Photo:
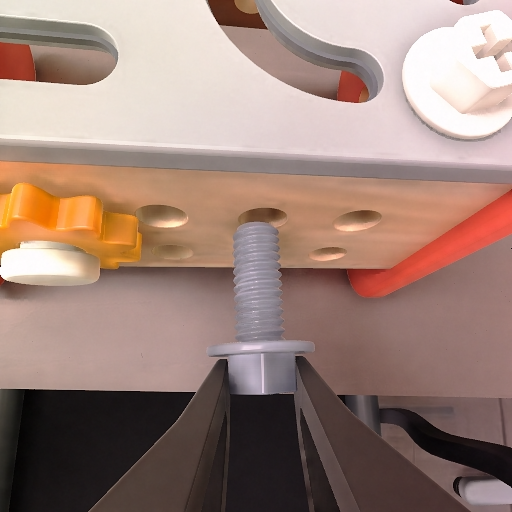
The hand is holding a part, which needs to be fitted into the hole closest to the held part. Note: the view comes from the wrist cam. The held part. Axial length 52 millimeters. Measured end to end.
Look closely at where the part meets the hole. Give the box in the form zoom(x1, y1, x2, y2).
zoom(160, 130, 450, 420)
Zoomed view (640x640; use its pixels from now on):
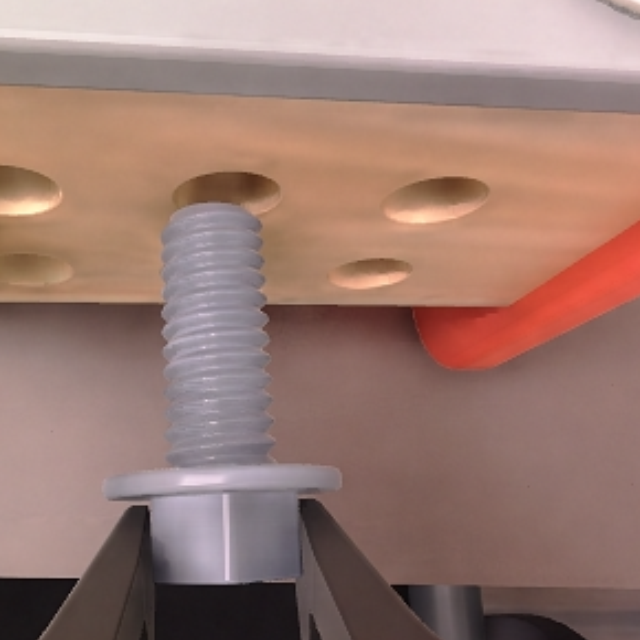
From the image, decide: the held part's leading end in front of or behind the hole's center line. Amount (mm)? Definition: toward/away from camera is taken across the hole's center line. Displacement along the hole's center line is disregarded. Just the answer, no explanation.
in front, 2.3 mm
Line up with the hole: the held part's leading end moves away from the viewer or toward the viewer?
away
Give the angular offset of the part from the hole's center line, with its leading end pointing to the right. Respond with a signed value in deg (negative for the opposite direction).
0
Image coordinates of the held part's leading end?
x=213, y=218
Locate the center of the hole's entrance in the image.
x=227, y=196
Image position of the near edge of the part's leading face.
x=212, y=199
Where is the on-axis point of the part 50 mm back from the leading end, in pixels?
x=228, y=560
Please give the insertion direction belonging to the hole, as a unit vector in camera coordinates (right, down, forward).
[-0.03, -0.94, 0.35]
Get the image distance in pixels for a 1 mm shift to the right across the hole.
6.2
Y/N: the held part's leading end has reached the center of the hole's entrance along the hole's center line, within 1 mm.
no
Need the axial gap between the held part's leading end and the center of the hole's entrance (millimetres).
4.8 mm
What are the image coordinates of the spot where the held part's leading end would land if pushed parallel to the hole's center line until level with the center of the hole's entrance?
x=212, y=190
